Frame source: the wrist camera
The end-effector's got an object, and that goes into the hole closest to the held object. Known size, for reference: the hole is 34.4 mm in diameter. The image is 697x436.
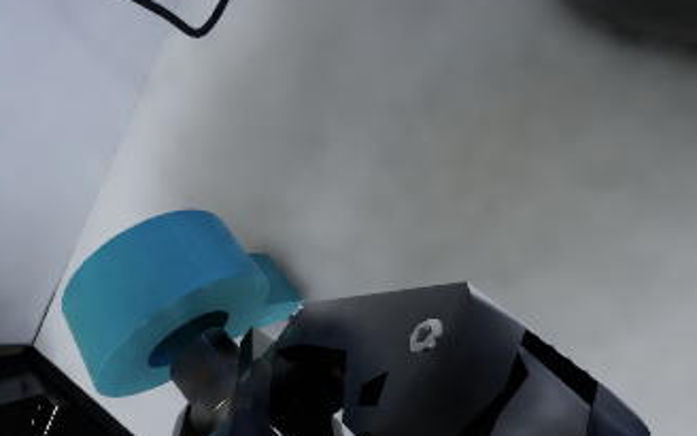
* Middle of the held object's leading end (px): (196, 351)
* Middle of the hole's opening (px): (189, 339)
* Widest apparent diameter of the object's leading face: 72 px
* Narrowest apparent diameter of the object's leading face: 26 px
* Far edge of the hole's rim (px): (196, 351)
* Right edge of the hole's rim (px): (228, 314)
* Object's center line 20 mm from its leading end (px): (231, 394)
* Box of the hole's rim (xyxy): [148, 310, 228, 367]
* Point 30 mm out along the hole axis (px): (233, 412)
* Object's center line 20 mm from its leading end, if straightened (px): (225, 400)
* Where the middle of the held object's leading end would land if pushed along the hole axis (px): (189, 340)

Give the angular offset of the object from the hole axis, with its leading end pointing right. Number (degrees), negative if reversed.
-8

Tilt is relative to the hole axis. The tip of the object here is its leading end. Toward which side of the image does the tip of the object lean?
Left

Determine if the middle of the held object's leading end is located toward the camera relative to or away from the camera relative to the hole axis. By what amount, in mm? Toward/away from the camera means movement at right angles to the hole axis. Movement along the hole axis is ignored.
Unclear from this view: somewhere between 1 mm toward and 9 mm away. I'd look again from closer, or from another side.

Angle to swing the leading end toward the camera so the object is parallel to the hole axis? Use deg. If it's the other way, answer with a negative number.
4

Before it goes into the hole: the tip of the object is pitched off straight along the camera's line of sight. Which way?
Away from the lens
